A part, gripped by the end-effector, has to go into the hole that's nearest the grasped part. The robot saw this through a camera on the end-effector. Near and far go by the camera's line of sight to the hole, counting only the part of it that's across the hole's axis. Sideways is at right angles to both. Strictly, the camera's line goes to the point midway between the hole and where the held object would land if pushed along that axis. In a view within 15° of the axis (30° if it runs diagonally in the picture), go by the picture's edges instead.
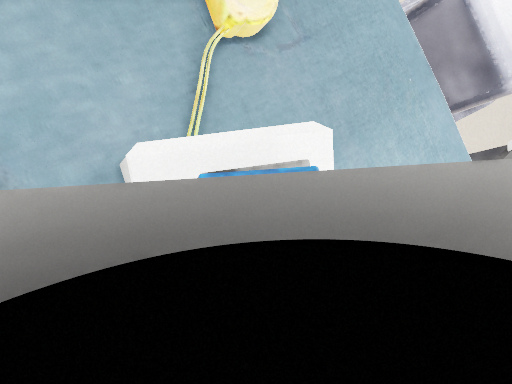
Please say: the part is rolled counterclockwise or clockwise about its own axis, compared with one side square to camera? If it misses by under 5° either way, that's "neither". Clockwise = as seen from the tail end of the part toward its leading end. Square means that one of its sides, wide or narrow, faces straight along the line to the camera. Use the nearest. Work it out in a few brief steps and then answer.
Across its leading end, its midline runs from [206, 224] to [318, 217]
Square to the camera, that would run from [205, 221] to [318, 219]
So it's rolled about 3° counterclockwise
=> neither
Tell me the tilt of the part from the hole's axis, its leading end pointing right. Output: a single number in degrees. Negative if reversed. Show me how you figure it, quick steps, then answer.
Leading end at [262, 220]
10 mm back along its center line: [262, 231]
If it were straight, that would be at [265, 227]
The difference has a component of 3.8 px left
At about 1.89 px/mm, that's 3.8 / 1.89 = 2.0 mm
Its tail end leans asin(2.0 / 10) = 12° that way, so its leading end points right
=> 12
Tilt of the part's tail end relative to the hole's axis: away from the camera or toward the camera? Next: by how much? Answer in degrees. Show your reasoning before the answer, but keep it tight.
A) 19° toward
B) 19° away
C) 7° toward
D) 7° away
Leading end at [262, 220]
10 mm back along its center line: [262, 231]
If it were straight, that would be at [265, 227]
The difference has a component of 2.3 px away from the camera
At about 1.72 px/mm, that's 2.3 / 1.72 = 1.3 mm
Its tail end leans asin(1.3 / 10) = 7° that way, so its leading end points toward the camera
=> D
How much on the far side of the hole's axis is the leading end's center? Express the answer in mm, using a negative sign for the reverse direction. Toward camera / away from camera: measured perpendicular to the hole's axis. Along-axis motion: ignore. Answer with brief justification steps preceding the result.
Leading end at [262, 220], hole at [260, 217]
Gap along the axis ≈ 12.4 mm
Pushed straight in, it lands at [258, 212]
Its miss has a component of 5.2 px toward the camera
Scale that way ≈ 1.57 px/mm
Offset = 5.2 / 1.57 = 3.3 mm
=> -3.3
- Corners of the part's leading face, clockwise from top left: [197, 174], [319, 165], [318, 261], [213, 267]
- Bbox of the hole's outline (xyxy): [198, 158, 314, 273]
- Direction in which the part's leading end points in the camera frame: [0.00, -0.49, 0.87]
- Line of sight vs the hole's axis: 23°
